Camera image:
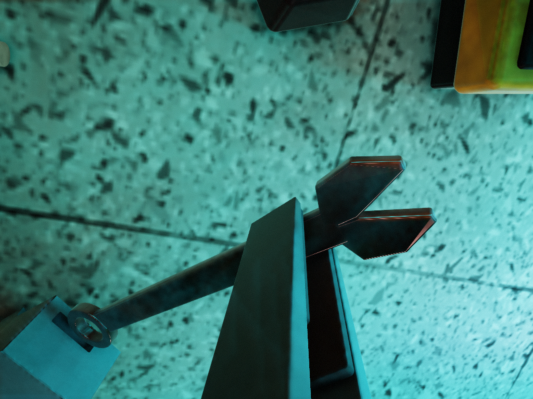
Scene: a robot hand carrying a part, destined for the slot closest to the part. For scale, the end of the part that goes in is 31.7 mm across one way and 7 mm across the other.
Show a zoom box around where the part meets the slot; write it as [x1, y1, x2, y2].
[10, 149, 260, 399]
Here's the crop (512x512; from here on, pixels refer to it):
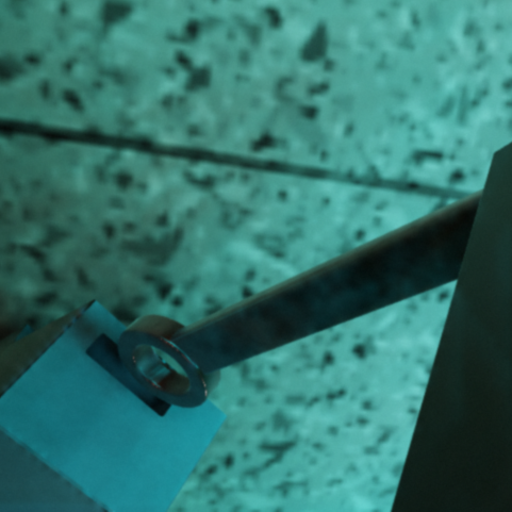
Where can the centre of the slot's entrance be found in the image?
[132, 375]
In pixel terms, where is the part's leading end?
[144, 372]
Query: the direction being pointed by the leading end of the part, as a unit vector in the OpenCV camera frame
[-0.76, 0.40, 0.51]
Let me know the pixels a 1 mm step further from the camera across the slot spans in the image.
3.3
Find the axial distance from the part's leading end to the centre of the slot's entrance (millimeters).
7 mm
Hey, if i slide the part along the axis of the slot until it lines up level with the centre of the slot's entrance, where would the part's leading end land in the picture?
[132, 377]
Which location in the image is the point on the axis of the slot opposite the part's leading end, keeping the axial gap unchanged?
[144, 370]
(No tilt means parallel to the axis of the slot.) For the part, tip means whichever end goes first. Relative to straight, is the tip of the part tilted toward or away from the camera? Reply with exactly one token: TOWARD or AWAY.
AWAY
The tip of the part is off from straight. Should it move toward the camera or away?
toward
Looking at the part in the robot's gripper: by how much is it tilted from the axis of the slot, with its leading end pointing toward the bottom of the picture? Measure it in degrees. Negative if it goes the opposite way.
-0.1
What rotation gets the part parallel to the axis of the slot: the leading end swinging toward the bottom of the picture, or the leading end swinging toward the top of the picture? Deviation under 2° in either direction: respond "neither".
neither
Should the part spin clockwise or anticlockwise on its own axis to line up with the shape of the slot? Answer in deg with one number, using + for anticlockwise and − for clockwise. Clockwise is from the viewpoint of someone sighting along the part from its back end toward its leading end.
5.5
